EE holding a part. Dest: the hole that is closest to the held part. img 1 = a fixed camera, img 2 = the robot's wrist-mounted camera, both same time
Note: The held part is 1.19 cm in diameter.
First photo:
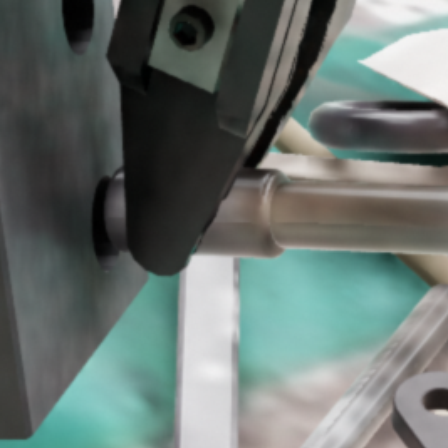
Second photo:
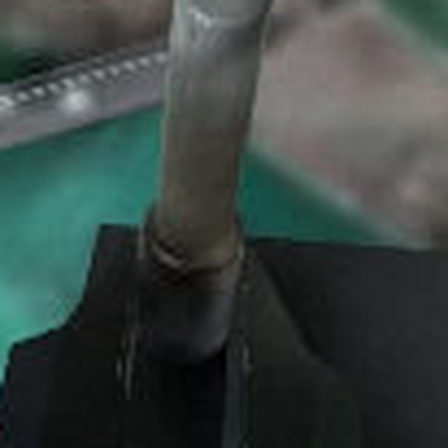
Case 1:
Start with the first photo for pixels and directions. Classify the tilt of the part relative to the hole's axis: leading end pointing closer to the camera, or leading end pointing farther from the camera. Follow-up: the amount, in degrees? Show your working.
If it were straight, the part would be seen about 72° from end-on
It's seen about 65° from end-on
Its back end leans 72 - 65 = 7° closer to the camera, so its leading end points farther from the camera
Answer: 7° farther

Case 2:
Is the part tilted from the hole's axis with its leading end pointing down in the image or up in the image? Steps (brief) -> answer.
Leading end at (120, 207)
30 mm back along its center line: (329, 216)
If it were straight, that would be at (338, 204)
The difference has a component of 11.5 px down in the image
At about 7.65 px/mm, that's 11.5 / 7.65 = 1.5 mm
Its back end leans asin(1.5 / 30) = 3° that way, so its leading end points up in the image
Answer: Up

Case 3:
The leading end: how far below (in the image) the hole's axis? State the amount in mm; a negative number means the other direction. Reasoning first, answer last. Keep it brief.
Leading end at (120, 207), hole at (107, 223)
Gap along the axis ≈ 2.2 mm
Pushed straight in, it lands at (104, 208)
Its miss has a component of 15.6 px up in the image
Scale that way ≈ 7.45 px/mm
Offset = 15.6 / 7.45 = 2.1 mm
Answer: -2.1

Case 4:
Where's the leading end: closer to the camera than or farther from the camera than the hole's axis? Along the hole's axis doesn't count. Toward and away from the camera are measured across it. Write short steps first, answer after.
The first photo: leading end at (120, 207), hole at (107, 223)
The second photo: leading end at (183, 325), hole at (187, 319)
Let g be the gap along the axis, d the offset away from the first photo's camera, and s the offset downward in the first photo
s ≈ -2.1 mm
In the first photo it looks 1.8 mm out along the axis: 0.95 g + 0.31 d = 1.8
In the second photo it looks -0.5 mm across the axis (right is positive): -0.79 d + 0.61 s = -0.5
Solving: g = 2.2 mm, d = -1.0 mm
Answer: Closer
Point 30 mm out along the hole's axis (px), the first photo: (324, 220)
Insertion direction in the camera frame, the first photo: [-0.96, 0.02, 0.28]
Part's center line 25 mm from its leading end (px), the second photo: (194, 214)
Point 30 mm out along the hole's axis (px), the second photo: (164, 180)
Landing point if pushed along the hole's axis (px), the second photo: (185, 334)

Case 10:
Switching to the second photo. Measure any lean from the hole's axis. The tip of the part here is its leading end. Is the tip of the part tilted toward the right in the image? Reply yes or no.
no

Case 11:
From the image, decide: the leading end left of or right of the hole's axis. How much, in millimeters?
0.5 mm left
